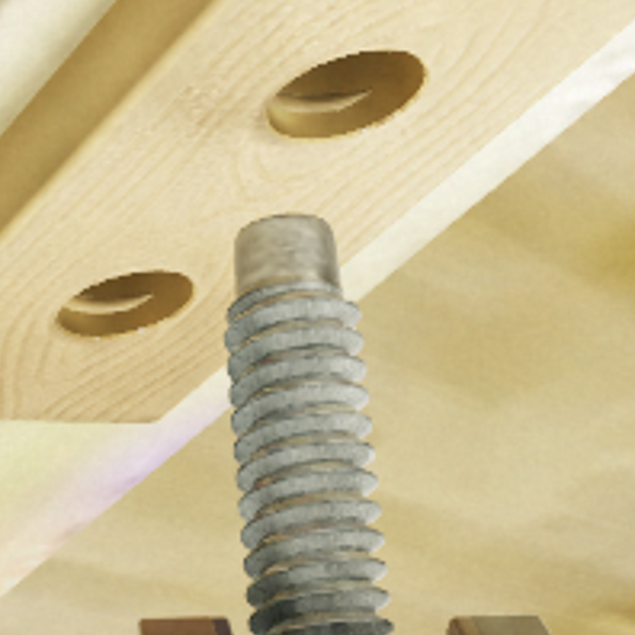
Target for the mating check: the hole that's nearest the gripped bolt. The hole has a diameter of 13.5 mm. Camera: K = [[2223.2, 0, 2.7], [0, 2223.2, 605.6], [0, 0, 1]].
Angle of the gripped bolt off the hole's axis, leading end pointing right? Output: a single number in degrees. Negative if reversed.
9

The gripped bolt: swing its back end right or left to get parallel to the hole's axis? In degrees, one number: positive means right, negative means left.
9

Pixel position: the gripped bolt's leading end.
(283, 231)

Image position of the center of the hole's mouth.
(346, 98)

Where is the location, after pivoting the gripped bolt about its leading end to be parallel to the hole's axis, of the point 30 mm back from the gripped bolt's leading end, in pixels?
(376, 563)

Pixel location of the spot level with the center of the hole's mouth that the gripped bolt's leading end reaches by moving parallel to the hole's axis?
(255, 132)
